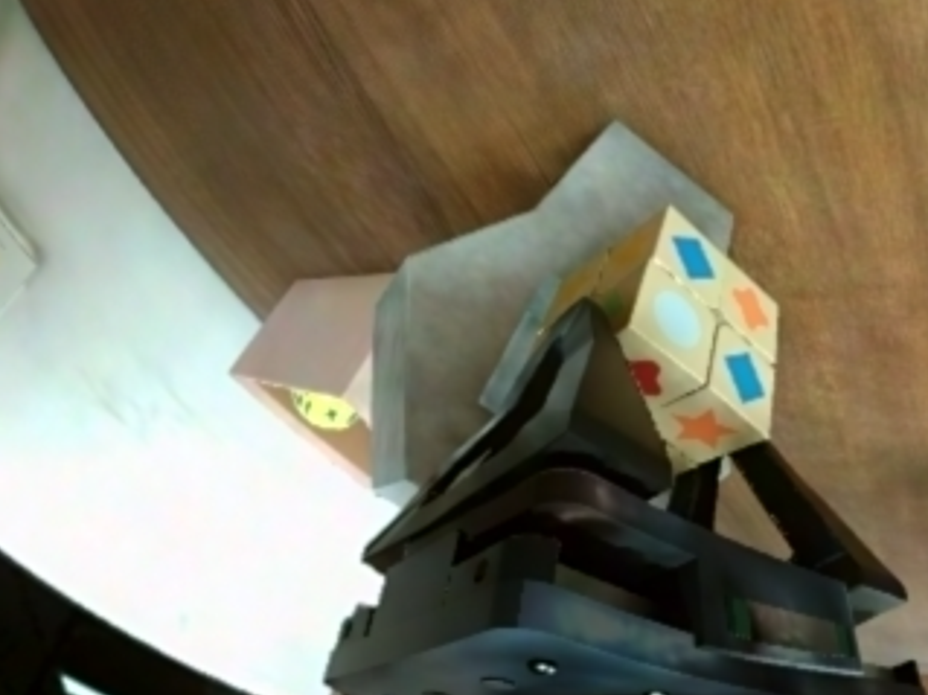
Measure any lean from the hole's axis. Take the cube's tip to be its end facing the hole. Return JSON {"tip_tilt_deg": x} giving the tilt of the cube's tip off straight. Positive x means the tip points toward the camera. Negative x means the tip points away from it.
{"tip_tilt_deg": 13}
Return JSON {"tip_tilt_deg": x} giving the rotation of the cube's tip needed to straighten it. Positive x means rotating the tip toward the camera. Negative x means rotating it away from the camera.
{"tip_tilt_deg": -13}
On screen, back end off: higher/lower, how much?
Higher, 2°
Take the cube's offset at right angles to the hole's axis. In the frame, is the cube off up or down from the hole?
down
